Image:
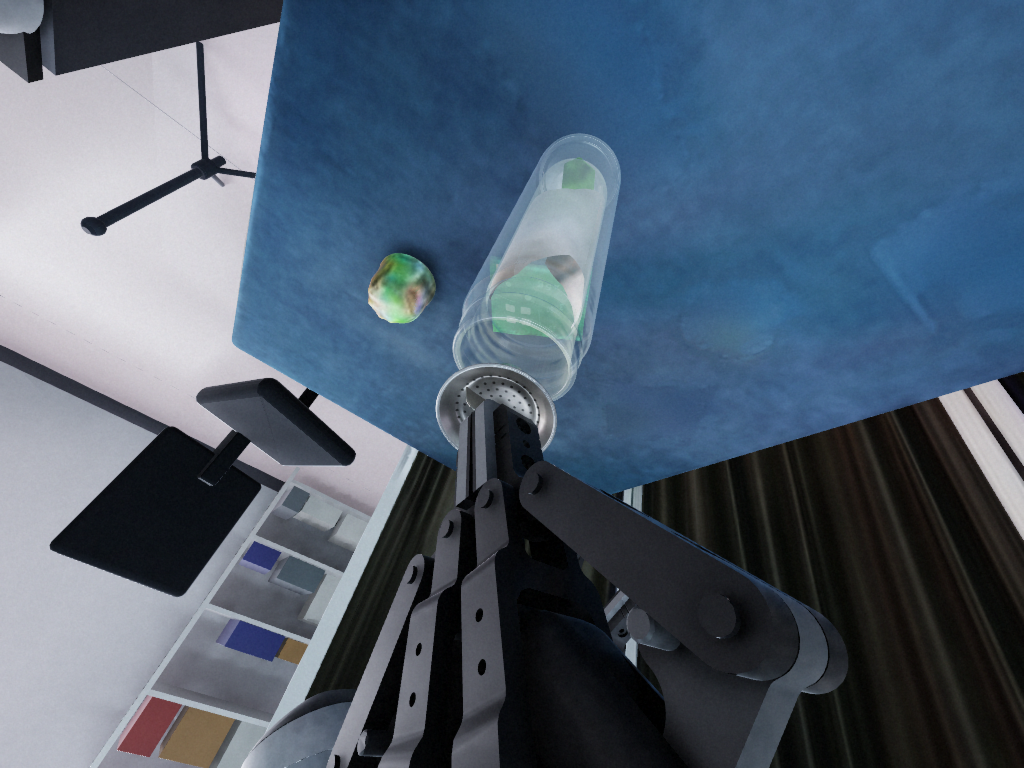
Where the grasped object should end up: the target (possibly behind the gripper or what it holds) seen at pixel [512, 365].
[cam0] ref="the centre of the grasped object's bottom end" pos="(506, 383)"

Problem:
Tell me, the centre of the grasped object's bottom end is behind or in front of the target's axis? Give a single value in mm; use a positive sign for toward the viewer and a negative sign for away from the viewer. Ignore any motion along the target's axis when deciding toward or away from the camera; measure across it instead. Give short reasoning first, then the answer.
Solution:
Leading end at (506, 383), target at (512, 365)
Gap along the axis ≈ 6.1 mm
Pushed straight in, it lands at (510, 373)
Its miss has a component of 8.2 px away from the viewer
Scale that way ≈ 1.51 px/mm
Offset = 8.2 / 1.51 = 5.4 mm
Final answer: -5.4

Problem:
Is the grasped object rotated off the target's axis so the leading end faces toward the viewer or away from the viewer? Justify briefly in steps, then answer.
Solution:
If it were straight, the grasped object would be seen about 51° from end-on
It's seen about 31° from end-on
Its rear end leans 51 - 31 = 20° toward the viewer, so its leading end points away from the viewer
Final answer: away
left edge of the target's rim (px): (458, 346)
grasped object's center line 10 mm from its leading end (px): (502, 395)
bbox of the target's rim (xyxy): [458, 321, 568, 402]
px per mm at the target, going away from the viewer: 1.5
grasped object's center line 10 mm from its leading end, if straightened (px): (500, 401)
